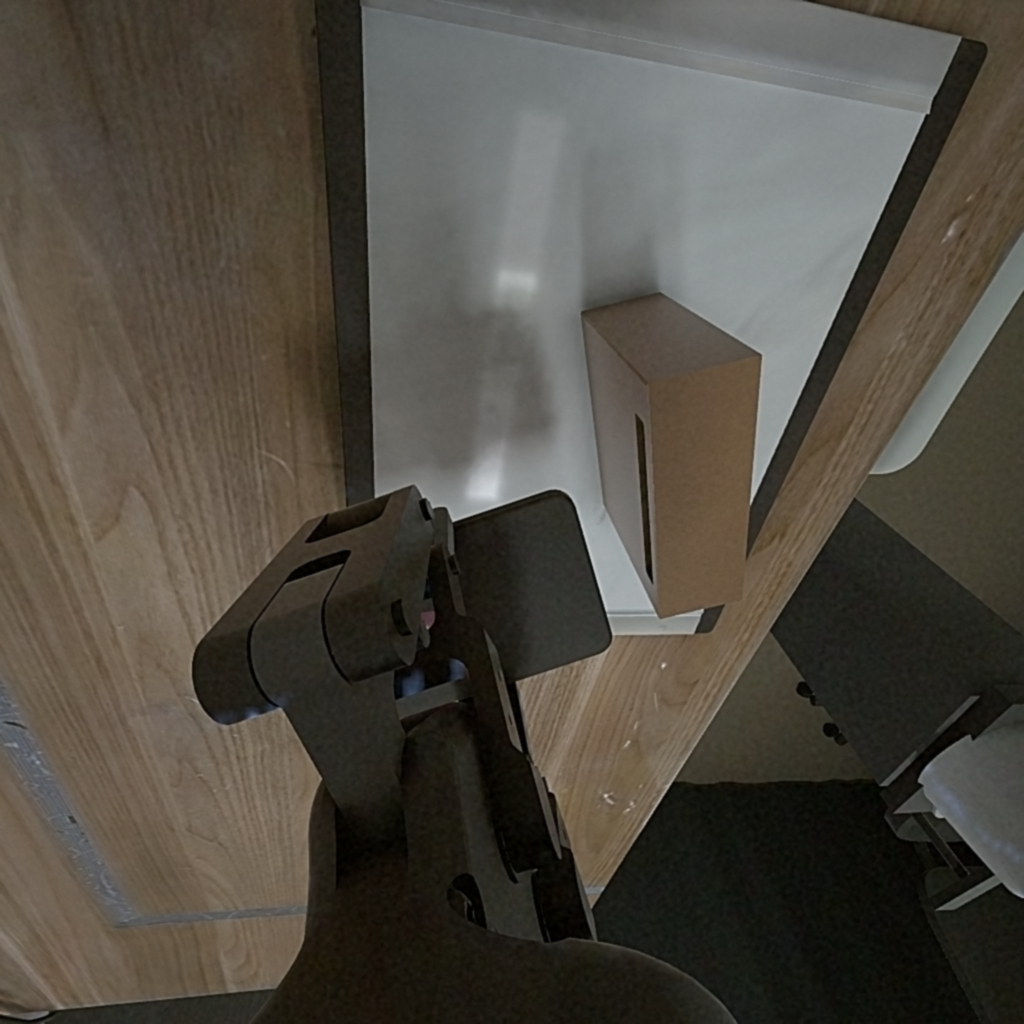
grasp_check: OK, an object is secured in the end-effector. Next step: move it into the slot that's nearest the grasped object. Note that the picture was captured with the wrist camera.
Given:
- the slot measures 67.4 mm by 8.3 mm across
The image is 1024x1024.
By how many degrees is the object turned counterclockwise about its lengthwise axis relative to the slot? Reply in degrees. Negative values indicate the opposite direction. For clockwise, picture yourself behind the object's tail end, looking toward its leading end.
+12

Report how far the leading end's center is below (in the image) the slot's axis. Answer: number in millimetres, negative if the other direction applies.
+16.7

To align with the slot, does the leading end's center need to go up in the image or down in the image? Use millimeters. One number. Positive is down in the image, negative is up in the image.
-16.7

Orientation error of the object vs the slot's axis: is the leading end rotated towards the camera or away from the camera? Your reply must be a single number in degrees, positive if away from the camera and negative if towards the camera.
-1

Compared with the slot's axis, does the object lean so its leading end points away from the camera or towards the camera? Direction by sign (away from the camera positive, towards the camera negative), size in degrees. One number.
-1

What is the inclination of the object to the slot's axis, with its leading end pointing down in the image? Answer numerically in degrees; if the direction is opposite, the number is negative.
-5

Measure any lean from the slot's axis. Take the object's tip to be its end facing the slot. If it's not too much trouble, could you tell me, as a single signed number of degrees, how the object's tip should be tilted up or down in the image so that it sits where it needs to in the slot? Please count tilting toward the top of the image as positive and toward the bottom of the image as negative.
-5°

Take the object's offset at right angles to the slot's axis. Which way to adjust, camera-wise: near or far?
Near.

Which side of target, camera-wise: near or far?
Far.

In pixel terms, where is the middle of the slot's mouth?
(645, 507)

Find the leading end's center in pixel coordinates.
(593, 570)

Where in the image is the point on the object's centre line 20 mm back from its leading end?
(538, 588)

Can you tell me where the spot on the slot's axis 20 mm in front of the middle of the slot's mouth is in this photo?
(587, 521)

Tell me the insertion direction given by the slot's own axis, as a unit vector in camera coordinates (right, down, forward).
[0.97, -0.23, -0.01]

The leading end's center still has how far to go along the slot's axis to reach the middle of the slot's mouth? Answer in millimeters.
21.5 mm

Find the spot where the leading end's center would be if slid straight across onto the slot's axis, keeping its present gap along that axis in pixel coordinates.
(583, 522)

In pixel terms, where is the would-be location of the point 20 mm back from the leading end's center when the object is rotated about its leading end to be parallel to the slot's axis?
(536, 583)

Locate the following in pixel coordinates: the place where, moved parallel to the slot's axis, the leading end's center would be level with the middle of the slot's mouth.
(654, 555)
